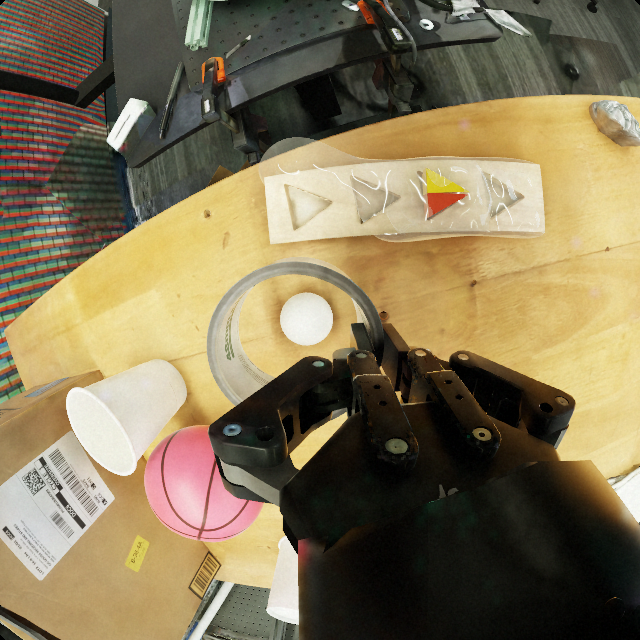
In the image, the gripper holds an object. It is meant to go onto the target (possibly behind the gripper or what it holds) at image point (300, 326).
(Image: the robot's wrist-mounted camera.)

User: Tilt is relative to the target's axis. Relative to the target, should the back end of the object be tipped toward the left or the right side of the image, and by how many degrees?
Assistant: Toward the left side, 12 degrees
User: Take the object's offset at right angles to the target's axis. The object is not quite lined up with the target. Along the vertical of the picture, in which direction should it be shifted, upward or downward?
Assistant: Downward
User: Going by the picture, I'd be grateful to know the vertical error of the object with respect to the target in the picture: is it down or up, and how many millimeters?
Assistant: Up, 4 mm
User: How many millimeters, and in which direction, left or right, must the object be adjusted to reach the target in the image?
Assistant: 1 mm, left
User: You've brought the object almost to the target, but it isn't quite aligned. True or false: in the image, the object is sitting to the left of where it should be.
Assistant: False
